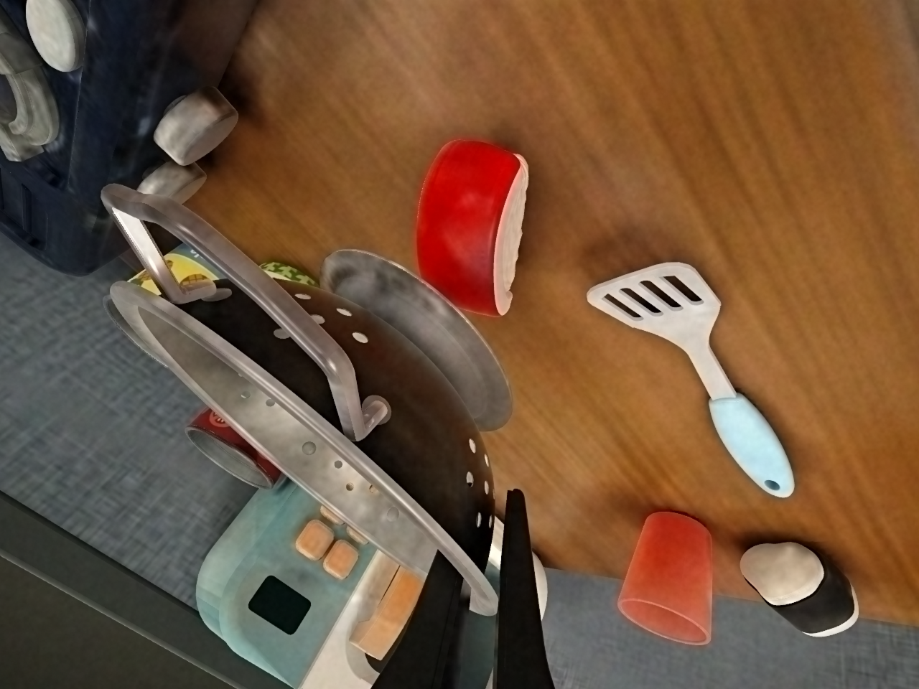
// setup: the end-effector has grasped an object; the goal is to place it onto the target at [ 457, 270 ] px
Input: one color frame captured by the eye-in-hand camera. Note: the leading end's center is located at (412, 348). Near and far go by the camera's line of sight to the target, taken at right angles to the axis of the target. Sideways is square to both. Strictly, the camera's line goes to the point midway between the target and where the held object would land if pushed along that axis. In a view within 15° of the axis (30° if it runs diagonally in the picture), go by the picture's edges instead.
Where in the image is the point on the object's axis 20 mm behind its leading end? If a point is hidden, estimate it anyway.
(359, 406)
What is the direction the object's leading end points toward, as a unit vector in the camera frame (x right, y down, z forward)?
[0.57, -0.68, 0.47]
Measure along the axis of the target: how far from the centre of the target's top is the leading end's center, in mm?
34 mm
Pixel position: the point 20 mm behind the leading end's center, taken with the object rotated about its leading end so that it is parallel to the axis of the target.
(369, 407)
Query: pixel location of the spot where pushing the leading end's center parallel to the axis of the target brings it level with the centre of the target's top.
(467, 269)
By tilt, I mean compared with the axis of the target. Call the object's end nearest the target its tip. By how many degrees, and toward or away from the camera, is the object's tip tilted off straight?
9 degrees, toward the camera.
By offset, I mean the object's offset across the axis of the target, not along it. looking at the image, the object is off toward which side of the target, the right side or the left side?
the right side
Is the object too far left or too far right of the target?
right
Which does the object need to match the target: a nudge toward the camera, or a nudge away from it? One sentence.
It needs a nudge away from the camera.
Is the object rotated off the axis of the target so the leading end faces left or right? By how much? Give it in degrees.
6 degrees right
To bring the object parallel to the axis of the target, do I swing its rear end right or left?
Right
